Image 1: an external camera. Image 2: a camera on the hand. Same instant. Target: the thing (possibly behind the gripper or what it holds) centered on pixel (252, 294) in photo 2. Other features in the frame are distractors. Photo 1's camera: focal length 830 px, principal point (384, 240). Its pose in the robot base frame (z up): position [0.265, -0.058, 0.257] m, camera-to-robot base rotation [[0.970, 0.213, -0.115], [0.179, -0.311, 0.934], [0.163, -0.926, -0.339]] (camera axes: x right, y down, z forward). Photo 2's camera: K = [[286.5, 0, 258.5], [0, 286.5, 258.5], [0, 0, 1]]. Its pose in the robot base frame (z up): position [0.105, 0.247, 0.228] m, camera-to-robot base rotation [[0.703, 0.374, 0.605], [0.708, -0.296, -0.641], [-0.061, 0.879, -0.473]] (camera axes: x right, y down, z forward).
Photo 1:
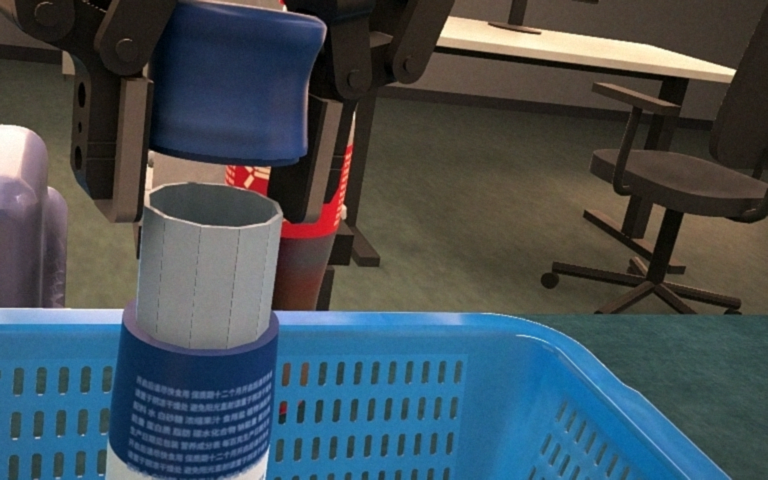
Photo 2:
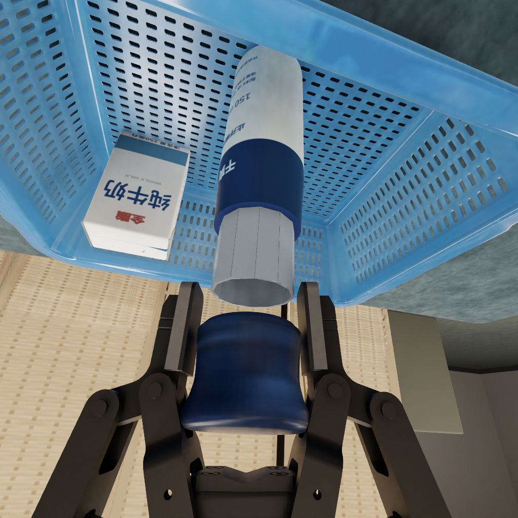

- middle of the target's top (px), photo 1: (214, 203)
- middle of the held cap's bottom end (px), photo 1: (223, 151)
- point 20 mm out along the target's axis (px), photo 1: (220, 134)
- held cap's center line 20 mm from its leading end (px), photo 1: (229, 77)
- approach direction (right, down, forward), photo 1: [-0.16, 0.93, 0.34]
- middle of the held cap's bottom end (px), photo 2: (249, 330)
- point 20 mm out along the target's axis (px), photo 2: (249, 338)
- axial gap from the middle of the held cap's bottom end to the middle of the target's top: 16 mm
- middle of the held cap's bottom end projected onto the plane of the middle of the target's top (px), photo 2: (252, 296)
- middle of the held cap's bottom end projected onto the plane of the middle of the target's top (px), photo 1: (217, 206)

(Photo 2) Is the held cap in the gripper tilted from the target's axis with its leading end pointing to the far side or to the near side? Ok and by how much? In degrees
6° to the far side

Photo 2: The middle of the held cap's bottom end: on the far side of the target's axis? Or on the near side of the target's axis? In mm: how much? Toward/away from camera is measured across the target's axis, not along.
3 mm to the far side

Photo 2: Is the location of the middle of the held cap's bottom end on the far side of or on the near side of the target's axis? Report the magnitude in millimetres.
3 mm to the far side

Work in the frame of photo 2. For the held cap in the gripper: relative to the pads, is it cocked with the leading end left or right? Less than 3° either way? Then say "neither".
neither

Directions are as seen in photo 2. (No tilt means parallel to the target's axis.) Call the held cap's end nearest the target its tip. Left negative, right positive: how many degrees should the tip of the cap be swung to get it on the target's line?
2°
